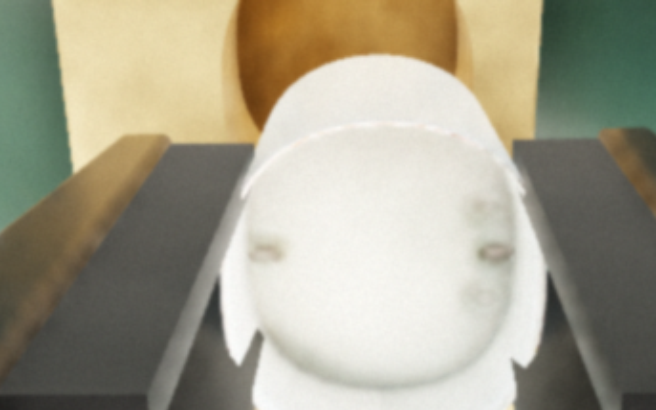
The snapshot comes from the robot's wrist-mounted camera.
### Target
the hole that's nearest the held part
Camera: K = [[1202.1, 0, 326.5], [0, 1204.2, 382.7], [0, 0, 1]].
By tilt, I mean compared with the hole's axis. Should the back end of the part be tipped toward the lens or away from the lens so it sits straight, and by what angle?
Away from the lens, 4°

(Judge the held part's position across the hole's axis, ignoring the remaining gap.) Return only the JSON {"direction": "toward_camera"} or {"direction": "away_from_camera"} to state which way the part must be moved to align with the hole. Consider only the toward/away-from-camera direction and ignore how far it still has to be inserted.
{"direction": "toward_camera"}

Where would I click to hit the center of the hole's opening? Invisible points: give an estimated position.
(347, 95)

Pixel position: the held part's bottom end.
(376, 192)

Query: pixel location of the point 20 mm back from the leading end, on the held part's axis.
(379, 247)

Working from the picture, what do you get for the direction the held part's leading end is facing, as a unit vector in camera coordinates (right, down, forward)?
[0.02, -0.41, 0.91]

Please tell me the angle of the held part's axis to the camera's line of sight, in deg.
15

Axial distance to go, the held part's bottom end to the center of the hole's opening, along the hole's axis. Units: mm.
Can't tell exactly when looking along the axis: roughly 0 to 11 mm. A side view would help.

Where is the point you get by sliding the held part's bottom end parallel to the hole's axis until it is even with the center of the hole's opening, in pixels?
(375, 172)

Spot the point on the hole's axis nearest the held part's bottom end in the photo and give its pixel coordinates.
(347, 111)
